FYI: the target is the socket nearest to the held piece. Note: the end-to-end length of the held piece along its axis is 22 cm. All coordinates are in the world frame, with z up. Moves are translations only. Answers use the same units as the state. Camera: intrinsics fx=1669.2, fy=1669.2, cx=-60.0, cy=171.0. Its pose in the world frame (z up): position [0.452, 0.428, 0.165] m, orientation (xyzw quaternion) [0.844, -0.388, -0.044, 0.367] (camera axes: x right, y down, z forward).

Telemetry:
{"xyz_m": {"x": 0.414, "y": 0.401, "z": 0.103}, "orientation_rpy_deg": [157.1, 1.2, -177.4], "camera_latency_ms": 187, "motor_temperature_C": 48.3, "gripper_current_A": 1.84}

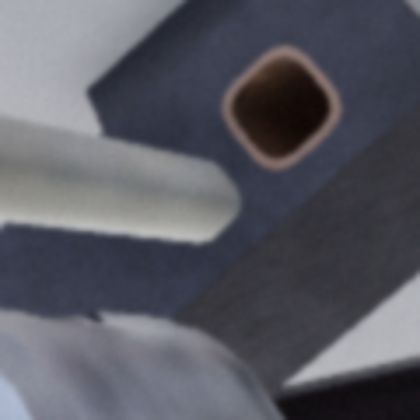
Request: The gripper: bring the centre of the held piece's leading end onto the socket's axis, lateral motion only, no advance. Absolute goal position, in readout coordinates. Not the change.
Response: {"x": 0.421, "y": 0.403, "z": 0.098}
